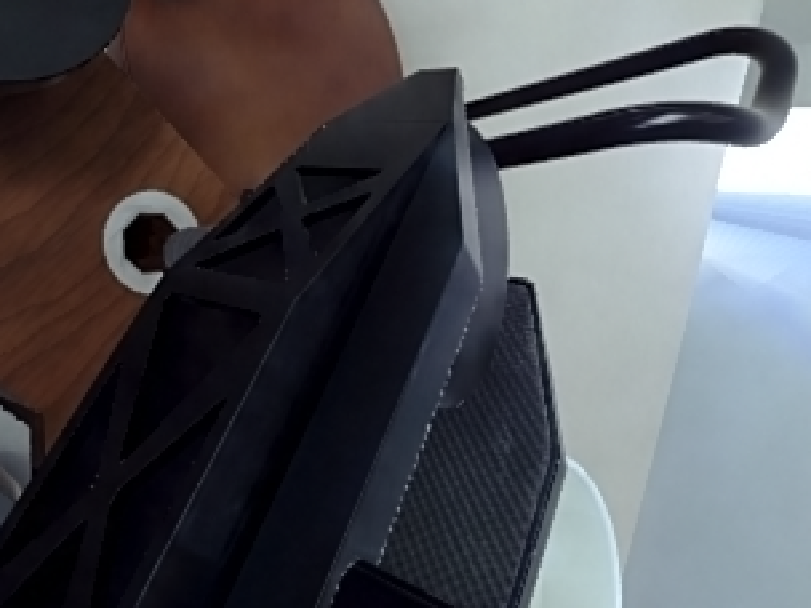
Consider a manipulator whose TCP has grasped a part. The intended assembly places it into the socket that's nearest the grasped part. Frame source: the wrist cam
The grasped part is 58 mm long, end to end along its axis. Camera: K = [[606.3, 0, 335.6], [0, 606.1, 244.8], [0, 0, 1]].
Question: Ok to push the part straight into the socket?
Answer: No. Swing the part's rear end 6.4° up in the image and 13.2° towards the camera, pivoting on its leading end. Shift the part 2 mm up in the image and 2 mm towards the camera. Then guide it straight in.
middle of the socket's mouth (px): (155, 242)
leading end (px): (177, 251)
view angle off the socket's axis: 25.9°
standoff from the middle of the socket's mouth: 4 mm
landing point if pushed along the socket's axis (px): (168, 253)
